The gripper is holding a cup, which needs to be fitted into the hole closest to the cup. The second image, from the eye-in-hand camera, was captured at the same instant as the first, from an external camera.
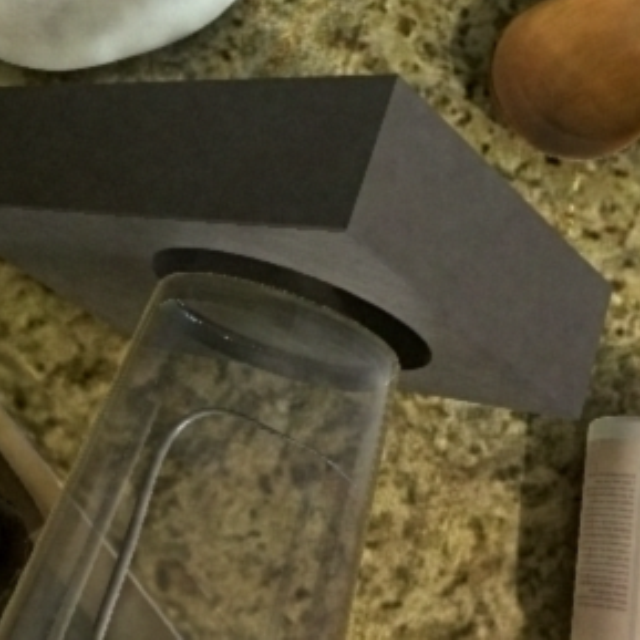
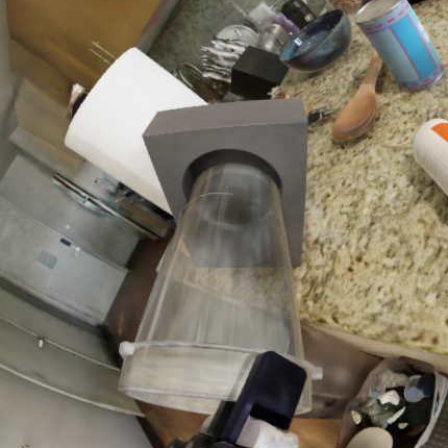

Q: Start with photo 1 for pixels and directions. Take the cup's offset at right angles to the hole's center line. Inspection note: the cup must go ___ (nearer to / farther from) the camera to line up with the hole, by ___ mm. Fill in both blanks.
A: Nearer to, 4.8 mm

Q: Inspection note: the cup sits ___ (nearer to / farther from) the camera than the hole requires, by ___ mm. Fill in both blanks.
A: Farther from, 4.8 mm

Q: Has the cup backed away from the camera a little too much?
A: Yes

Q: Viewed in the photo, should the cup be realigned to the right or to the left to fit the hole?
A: Right

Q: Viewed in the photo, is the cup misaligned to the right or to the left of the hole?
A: Left
